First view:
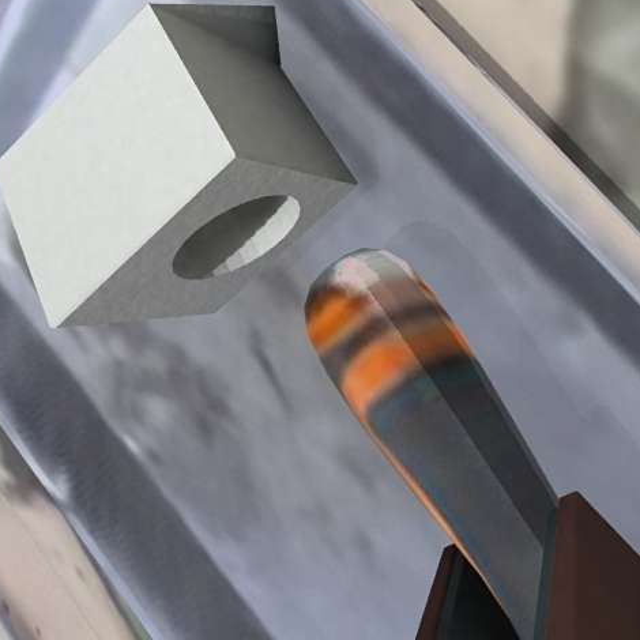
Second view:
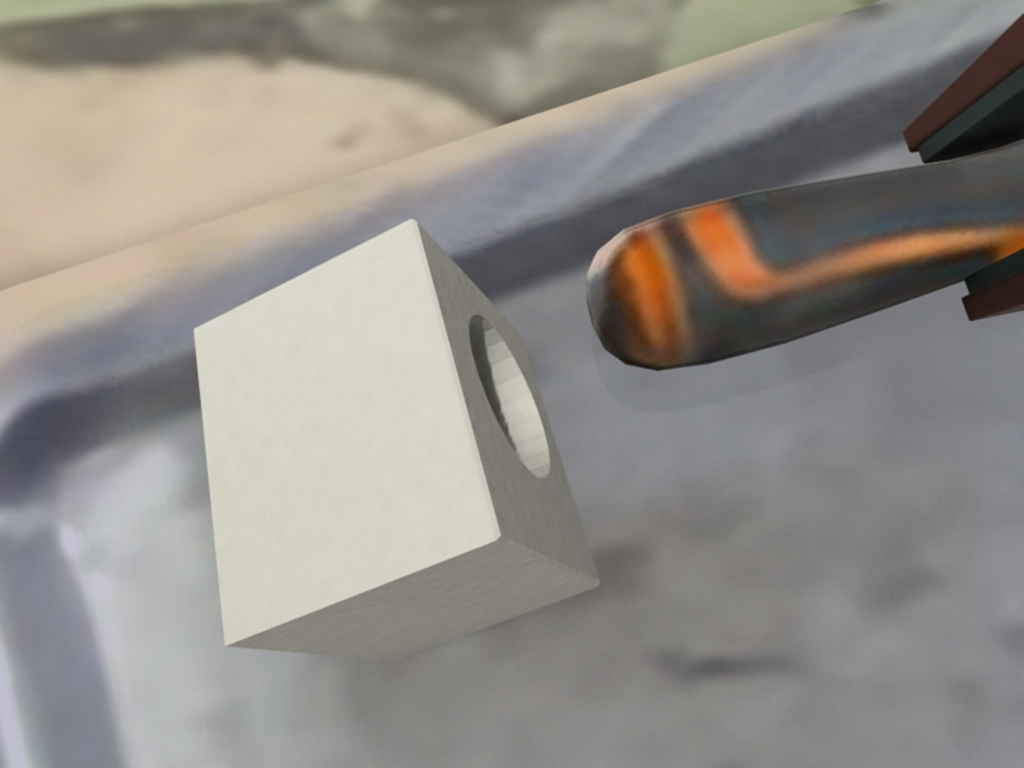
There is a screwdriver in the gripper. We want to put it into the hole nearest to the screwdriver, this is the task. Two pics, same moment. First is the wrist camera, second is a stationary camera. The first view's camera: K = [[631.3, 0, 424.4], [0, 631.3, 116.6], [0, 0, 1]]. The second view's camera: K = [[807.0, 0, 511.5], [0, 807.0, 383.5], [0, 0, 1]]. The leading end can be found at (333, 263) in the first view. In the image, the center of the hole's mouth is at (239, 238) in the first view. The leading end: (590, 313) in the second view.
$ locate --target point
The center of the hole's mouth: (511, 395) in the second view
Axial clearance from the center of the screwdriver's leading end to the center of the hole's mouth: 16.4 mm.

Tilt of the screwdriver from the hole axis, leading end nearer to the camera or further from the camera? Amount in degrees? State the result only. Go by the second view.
nearer, 11 deg

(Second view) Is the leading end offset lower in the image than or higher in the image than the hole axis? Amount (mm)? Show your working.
Leading end at (590, 313), hole at (511, 395)
Gap along the axis ≈ 16.4 mm
Pushed straight in, it lands at (509, 349)
Its miss has a component of 42.7 px toward the top of the picture
Scale that way ≈ 5.65 px/mm
Offset = 42.7 / 5.65 = 7.6 mm
So: higher, 7.6 mm

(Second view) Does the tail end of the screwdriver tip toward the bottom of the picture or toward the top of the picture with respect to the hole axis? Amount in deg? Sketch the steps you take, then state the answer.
Leading end at (590, 313)
50 mm back along its center line: (864, 243)
If it were straight, that would be at (866, 189)
The difference has a component of 48.7 px toward the bottom of the picture
At about 5.83 px/mm, that's 48.7 / 5.83 = 8.4 mm
Its tail end leans asin(8.4 / 50) = 10° that way, so its leading end points toward the top of the picture
So: down, 10 deg

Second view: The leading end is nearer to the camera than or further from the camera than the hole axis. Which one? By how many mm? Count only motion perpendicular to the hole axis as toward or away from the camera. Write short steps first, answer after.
The second view: leading end at (590, 313), hole at (511, 395)
The first view: leading end at (333, 263), hole at (239, 238)
Let g be the gap along the axis, d the offset away from the second view's camera, and s the offset downward in the second view
s ≈ -7.6 mm
In the second view it looks 18.9 mm out along the axis: 0.97 g + 0.24 d + 0.01 s = 18.9
In the first view it looks 14.8 mm across the axis (right is positive): 0.87 d - 0.5 s = 14.8
Solving: g = 16.4 mm, d = 12.6 mm
So: further, 12.6 mm

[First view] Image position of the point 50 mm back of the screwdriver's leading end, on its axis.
(470, 464)

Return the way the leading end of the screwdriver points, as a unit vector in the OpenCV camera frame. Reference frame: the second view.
[-0.97, 0.24, 0.04]

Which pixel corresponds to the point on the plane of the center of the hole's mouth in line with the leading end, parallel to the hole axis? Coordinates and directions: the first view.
(298, 205)

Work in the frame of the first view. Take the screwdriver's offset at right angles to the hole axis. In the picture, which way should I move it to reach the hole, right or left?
left

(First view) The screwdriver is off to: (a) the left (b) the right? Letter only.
b
